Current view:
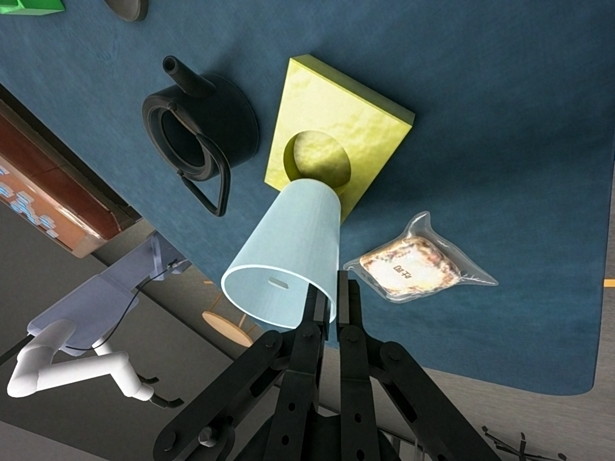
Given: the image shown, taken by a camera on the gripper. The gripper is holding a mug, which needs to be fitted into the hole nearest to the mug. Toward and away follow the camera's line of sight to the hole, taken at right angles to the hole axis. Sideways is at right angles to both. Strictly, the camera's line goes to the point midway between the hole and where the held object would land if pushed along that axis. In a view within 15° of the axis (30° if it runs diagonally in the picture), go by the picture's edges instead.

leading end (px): (309, 206)
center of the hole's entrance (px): (315, 168)
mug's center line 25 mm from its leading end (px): (303, 222)
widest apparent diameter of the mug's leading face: 63 px
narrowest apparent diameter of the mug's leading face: 50 px
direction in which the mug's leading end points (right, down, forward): [0.20, -0.67, 0.71]
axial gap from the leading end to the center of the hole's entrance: 11 mm
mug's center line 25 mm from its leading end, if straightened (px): (298, 221)
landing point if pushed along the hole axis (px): (313, 200)
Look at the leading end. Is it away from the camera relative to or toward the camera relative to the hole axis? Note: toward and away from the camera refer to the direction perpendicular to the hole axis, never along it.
away
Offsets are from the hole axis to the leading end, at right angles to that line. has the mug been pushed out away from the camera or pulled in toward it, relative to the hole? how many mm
pushed out away from the camera, 31 mm
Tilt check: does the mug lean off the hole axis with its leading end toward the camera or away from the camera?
away
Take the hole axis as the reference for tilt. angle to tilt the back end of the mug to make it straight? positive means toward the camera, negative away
-7°
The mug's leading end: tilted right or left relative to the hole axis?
left
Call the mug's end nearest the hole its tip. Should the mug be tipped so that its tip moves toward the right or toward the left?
Its tip should move toward the right.
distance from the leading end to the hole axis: 36 mm
